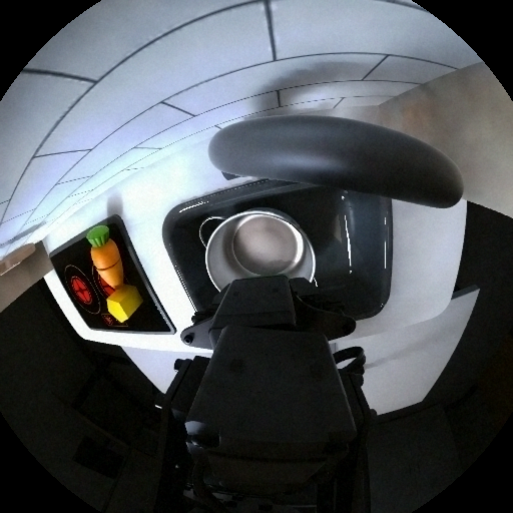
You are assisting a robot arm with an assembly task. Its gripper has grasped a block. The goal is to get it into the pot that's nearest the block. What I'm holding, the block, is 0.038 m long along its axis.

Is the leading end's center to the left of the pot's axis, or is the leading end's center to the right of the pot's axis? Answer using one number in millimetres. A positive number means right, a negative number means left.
14.1
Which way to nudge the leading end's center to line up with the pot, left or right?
Left
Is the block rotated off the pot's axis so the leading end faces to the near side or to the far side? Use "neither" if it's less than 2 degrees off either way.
Far side
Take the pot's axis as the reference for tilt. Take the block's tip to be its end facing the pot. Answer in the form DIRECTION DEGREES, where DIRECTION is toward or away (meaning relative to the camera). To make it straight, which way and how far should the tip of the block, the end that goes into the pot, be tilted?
toward 21
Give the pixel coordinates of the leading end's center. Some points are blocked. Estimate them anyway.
x=268, y=288
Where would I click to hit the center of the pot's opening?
x=258, y=266
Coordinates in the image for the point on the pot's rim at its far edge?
x=251, y=307
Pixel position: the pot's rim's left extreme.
x=207, y=255
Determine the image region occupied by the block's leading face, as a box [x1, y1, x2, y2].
[247, 272, 289, 304]
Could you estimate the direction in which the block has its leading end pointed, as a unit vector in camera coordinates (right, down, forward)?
[0.09, -0.07, 0.99]
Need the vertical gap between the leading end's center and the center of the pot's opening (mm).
36.4 mm
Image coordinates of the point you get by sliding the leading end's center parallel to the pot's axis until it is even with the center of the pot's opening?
x=271, y=269
